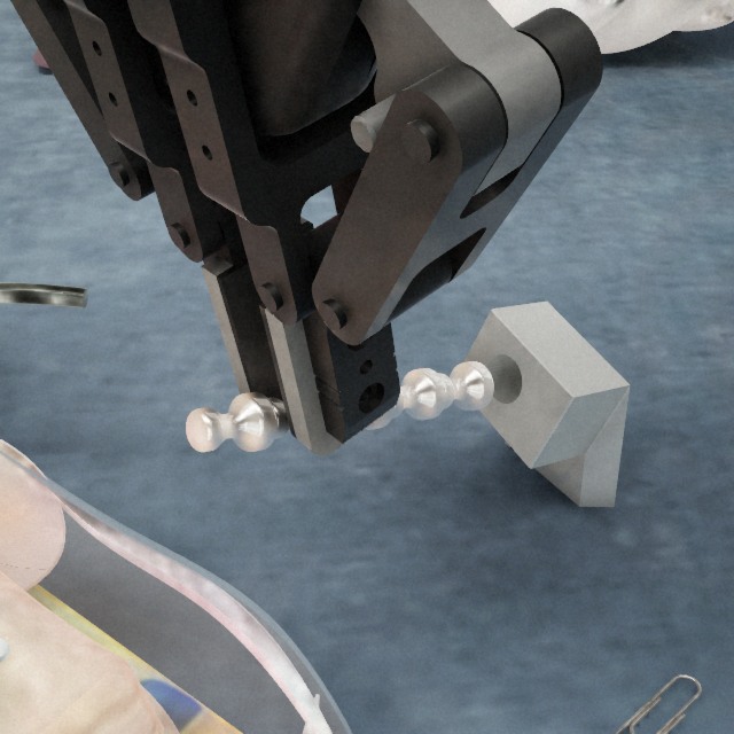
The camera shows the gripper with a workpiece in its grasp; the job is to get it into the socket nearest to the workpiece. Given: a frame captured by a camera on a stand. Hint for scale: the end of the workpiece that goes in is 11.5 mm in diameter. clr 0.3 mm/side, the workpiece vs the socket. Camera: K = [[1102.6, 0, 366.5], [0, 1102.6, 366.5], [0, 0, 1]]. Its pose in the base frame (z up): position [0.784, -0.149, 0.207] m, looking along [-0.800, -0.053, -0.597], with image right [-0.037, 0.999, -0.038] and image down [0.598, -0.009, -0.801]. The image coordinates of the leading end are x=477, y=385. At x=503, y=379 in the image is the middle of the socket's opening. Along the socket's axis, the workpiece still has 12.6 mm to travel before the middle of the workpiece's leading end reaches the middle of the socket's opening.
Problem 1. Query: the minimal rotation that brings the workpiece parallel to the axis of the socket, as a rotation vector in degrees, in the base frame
[3, 2, -3]
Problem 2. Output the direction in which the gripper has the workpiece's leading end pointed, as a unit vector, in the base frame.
[-0.62, 0.70, -0.35]
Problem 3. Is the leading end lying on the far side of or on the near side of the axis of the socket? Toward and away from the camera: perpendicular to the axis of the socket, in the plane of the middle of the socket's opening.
Near side
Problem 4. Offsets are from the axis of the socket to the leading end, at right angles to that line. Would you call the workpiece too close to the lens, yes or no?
Yes
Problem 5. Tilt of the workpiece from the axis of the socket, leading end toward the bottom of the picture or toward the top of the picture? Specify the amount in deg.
Down, 1°
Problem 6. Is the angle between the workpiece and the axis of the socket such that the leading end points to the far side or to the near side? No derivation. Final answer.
Far side
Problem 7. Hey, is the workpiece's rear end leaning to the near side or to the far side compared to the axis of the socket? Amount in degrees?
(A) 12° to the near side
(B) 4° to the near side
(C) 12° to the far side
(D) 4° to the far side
B
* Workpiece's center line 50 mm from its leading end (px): x=315, y=411
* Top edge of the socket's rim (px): x=498, y=354
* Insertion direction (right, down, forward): [0.78, -0.13, 0.62]
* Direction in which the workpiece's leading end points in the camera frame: [0.73, -0.10, 0.67]
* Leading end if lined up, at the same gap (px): x=467, y=386
